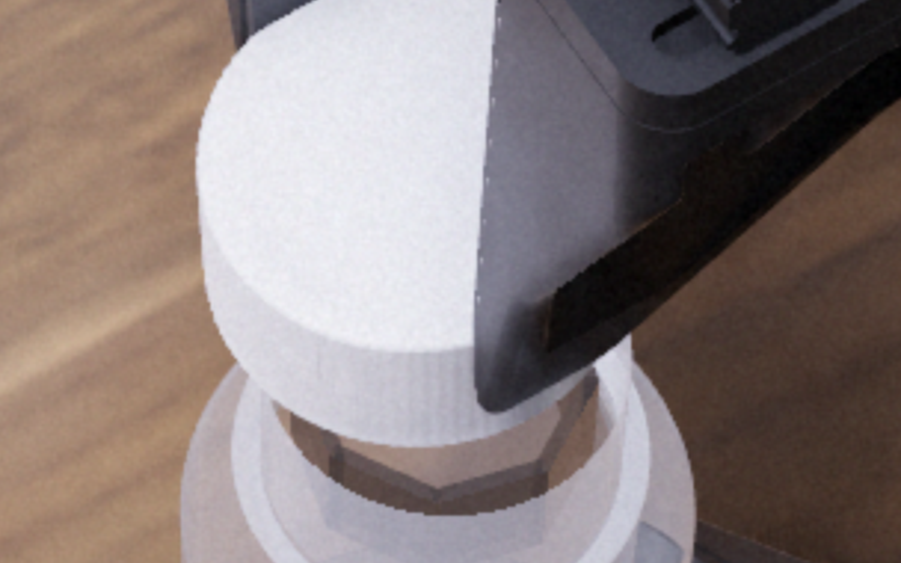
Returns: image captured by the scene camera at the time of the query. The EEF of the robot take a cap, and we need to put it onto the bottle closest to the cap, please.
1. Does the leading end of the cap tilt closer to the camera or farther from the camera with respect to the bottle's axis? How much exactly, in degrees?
Farther, 2.9°
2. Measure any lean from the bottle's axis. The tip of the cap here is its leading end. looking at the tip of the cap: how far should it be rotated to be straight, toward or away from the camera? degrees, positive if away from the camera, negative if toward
-2.9°
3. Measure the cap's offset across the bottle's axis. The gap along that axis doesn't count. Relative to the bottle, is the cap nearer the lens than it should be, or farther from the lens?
Farther
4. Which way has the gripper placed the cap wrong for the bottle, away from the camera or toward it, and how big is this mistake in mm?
Away from the camera, 9 mm.
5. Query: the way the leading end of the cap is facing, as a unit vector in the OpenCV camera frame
[0.04, 0.48, 0.88]
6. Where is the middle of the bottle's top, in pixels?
(445, 367)
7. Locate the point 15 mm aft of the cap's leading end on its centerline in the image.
(415, 172)
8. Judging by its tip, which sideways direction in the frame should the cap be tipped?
Left
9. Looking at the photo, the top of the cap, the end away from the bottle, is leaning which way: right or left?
left
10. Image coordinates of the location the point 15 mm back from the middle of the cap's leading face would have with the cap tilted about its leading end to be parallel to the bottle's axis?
(423, 165)
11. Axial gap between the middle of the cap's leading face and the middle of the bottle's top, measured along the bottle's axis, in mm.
3 mm
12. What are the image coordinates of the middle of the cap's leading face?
(418, 257)
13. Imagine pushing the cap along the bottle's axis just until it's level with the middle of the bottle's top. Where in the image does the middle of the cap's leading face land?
(417, 278)
